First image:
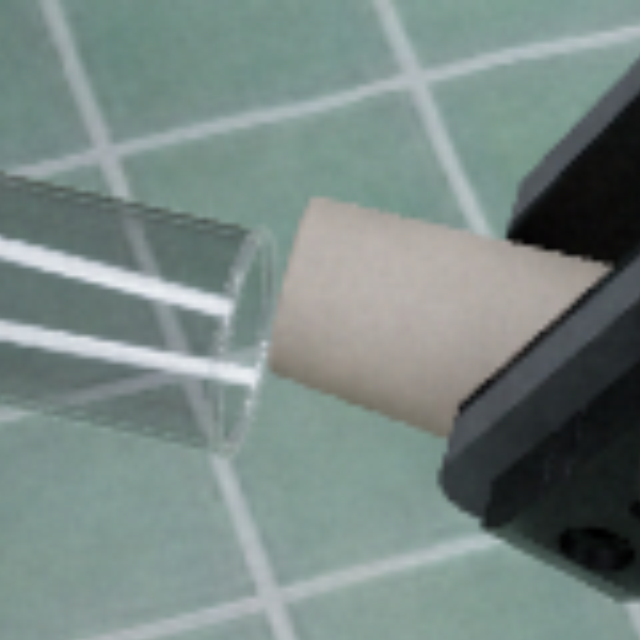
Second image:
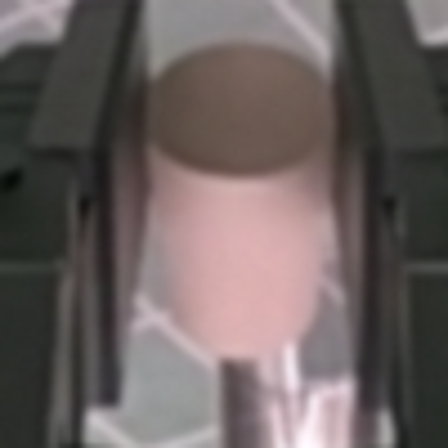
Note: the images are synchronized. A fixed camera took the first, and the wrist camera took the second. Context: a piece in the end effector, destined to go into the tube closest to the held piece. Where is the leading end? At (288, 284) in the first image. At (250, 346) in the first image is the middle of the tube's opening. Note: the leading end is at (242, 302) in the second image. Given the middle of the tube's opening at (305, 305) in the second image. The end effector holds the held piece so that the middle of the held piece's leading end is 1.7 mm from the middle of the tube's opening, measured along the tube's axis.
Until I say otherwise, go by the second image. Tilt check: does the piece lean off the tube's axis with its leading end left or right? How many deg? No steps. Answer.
0.3° right
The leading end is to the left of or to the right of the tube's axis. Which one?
Left
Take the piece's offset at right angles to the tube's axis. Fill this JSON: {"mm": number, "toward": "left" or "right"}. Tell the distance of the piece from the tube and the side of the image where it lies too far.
{"mm": 6.6, "toward": "left"}
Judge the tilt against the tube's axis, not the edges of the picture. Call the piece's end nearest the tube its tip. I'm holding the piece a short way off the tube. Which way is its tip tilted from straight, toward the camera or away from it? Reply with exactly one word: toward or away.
toward
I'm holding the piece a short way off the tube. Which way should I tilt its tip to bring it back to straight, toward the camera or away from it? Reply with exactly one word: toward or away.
away
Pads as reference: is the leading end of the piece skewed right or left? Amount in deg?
0.2° right
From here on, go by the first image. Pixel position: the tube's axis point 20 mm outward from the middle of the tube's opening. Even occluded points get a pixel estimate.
(475, 397)
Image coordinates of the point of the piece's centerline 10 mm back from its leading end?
(399, 318)
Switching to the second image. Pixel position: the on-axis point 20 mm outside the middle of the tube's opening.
(309, 189)
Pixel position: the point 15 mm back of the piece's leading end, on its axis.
(241, 200)
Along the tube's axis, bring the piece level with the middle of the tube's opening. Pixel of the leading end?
(242, 311)
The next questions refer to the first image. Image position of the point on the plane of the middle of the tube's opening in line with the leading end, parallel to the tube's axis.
(269, 279)
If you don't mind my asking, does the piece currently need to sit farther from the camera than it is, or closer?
closer
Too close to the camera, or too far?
Too far.
